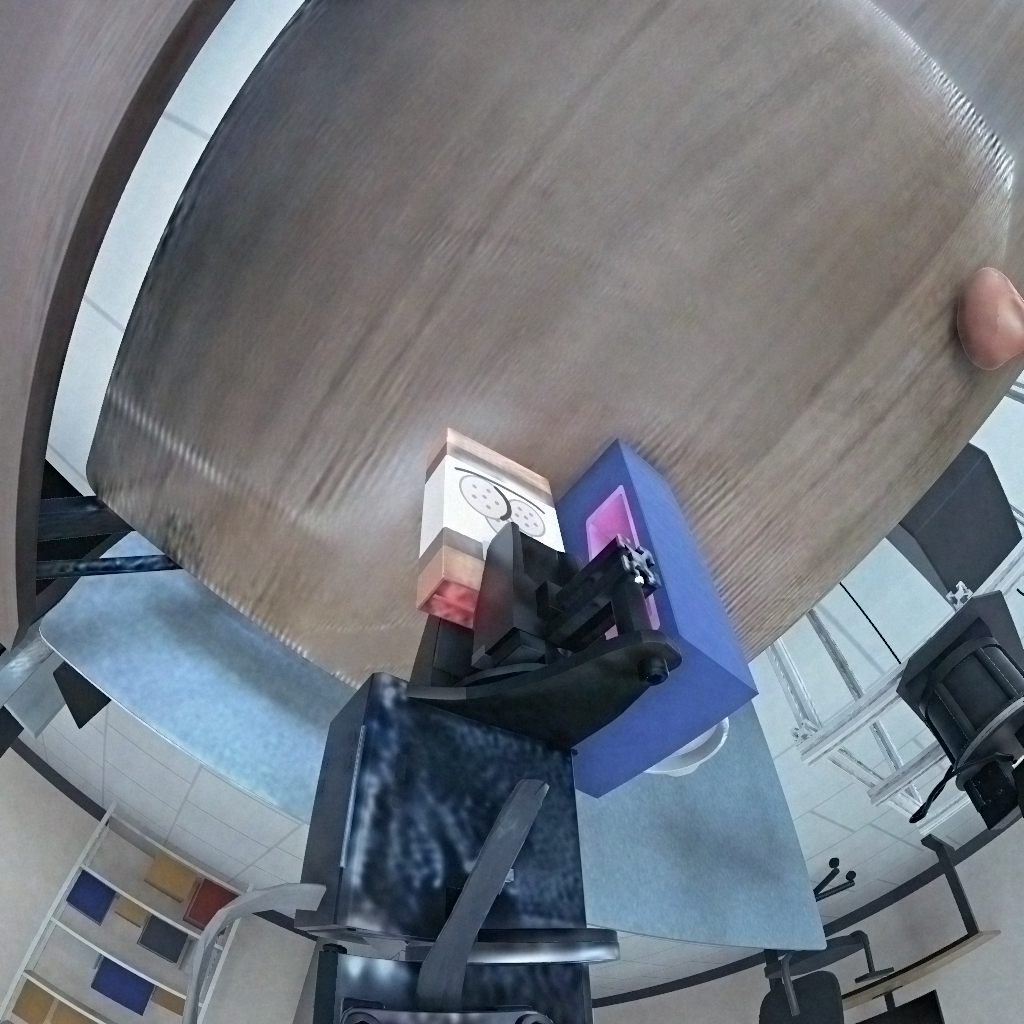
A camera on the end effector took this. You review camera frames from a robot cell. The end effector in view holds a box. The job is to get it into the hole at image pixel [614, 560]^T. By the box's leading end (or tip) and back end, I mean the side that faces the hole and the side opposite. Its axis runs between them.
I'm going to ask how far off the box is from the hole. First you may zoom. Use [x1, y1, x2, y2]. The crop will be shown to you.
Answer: [330, 400, 690, 760]
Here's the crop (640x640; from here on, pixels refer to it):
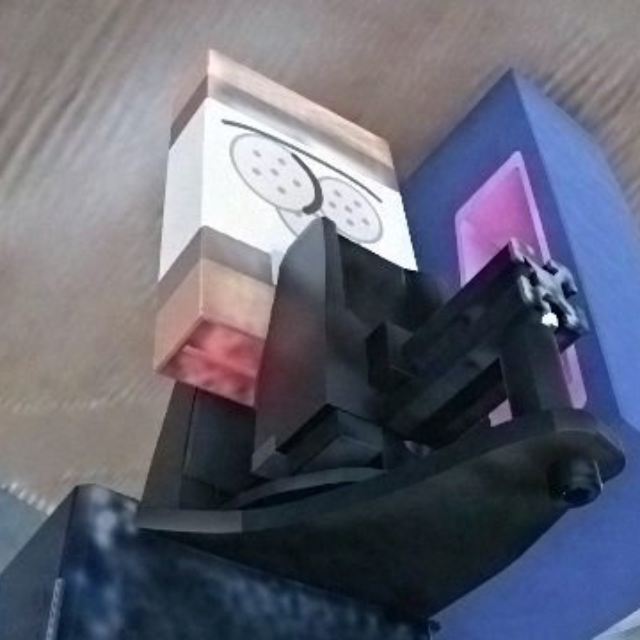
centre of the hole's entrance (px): [505, 286]
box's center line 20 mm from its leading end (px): [307, 240]
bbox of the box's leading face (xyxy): [348, 138, 450, 456]
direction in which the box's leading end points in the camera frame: [0.82, 0.39, 0.42]
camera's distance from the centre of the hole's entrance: 17.5 cm
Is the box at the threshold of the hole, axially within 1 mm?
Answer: no
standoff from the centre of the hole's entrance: 15.2 mm
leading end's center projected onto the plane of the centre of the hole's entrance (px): [447, 319]
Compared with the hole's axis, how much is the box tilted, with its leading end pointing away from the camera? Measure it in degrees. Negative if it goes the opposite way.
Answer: +13
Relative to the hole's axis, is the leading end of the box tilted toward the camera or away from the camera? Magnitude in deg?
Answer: away, 13°
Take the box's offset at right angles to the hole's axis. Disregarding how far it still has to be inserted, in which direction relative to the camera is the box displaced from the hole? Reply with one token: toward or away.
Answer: away
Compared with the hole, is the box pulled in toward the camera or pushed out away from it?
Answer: Pushed out
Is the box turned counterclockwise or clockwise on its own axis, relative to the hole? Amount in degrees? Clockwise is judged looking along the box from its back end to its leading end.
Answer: clockwise, 5°
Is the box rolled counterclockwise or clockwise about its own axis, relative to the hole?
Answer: clockwise
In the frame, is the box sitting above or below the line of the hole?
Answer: Below
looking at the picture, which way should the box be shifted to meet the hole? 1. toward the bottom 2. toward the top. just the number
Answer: 2
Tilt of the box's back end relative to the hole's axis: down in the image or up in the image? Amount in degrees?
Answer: down, 10°
